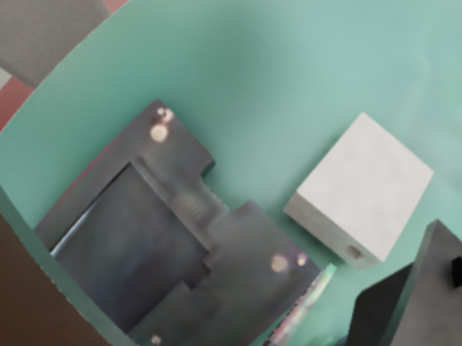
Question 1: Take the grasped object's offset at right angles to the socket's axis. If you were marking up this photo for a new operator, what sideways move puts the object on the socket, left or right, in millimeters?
Right, 4.4 mm
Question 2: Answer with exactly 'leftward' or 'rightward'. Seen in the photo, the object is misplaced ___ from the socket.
leftward
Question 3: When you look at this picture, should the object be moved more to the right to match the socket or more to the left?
right
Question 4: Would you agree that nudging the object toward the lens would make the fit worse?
Yes
